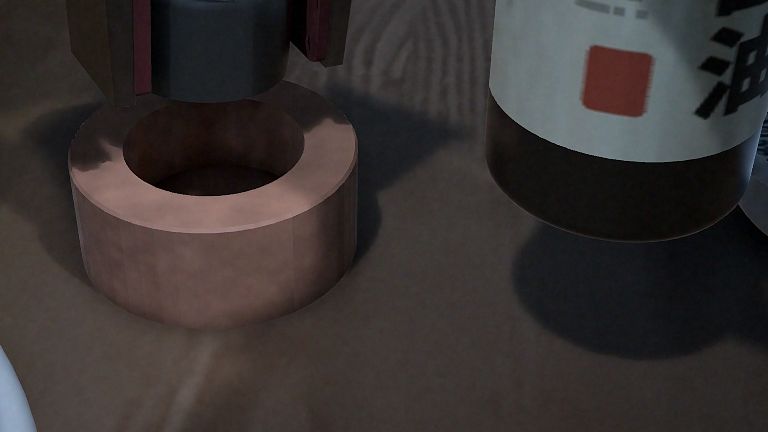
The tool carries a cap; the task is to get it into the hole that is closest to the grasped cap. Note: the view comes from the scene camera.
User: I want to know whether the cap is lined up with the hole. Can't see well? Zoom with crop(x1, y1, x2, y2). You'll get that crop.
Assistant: crop(40, 0, 350, 310)
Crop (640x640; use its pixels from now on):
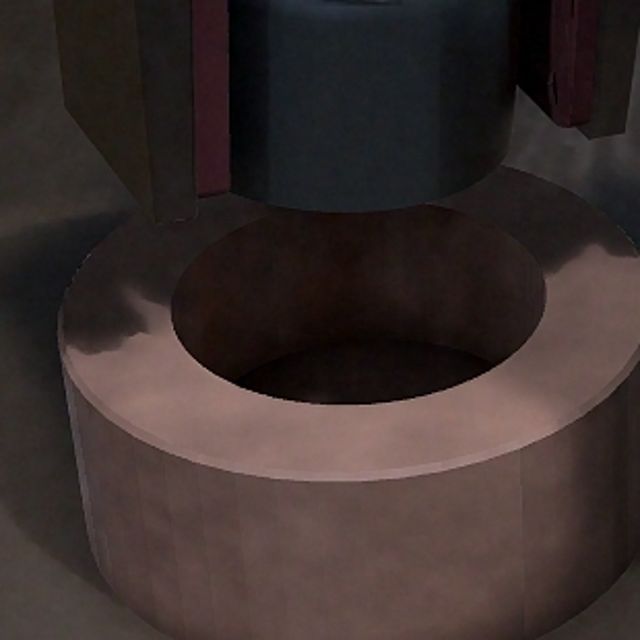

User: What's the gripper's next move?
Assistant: Swing the cap's upper end 5° to the left, pivoting on its lower end. Shift the cap 1.0 mm to the right and 4.2 mm toward the viewer. Then slide it straight in.

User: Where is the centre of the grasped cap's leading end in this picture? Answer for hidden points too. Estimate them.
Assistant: [336, 121]

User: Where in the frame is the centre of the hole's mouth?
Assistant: [359, 296]

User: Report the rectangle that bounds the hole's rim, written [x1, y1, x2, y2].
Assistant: [171, 199, 546, 405]

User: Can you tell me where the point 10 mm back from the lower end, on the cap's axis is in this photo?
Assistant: [338, 19]

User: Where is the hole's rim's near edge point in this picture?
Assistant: [367, 404]

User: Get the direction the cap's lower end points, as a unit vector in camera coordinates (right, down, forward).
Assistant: [-0.10, 0.81, 0.57]

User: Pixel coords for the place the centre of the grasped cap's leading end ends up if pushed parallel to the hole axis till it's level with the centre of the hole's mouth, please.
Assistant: [347, 272]
